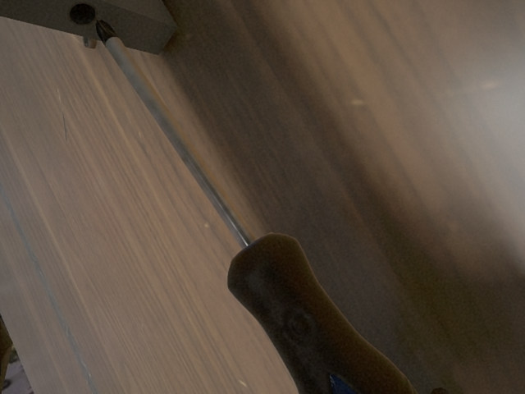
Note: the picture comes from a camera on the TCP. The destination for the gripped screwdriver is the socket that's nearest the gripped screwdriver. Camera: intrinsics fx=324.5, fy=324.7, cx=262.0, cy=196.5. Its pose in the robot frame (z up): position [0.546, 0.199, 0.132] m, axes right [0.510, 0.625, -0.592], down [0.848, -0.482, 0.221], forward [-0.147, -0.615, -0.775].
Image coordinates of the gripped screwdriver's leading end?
(98, 21)
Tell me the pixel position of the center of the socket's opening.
(82, 14)
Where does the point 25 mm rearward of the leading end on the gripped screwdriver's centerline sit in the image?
(132, 71)
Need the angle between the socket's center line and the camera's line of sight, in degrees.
45
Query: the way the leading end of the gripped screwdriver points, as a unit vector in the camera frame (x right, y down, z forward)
[-0.57, -0.81, 0.14]
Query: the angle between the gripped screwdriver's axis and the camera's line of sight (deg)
46
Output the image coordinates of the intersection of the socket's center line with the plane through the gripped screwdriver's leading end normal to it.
(89, 26)
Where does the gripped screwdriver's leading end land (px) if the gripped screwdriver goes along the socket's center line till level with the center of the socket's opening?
(92, 10)
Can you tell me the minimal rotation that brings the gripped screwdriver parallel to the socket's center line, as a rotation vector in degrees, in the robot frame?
[0, -3, -3]
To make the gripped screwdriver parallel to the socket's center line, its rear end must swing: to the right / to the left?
left
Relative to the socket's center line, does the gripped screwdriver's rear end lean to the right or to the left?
right
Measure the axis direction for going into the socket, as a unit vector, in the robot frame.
[-1.00, 0.00, 0.00]
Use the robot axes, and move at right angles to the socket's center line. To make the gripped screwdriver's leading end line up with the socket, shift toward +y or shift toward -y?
-y
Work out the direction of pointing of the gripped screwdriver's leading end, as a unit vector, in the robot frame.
[-1.00, -0.05, 0.05]
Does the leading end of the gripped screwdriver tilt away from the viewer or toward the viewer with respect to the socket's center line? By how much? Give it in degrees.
0 degrees
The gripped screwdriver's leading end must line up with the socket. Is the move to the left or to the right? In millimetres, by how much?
3.8 mm left
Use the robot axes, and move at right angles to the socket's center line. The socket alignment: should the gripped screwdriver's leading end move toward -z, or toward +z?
+z
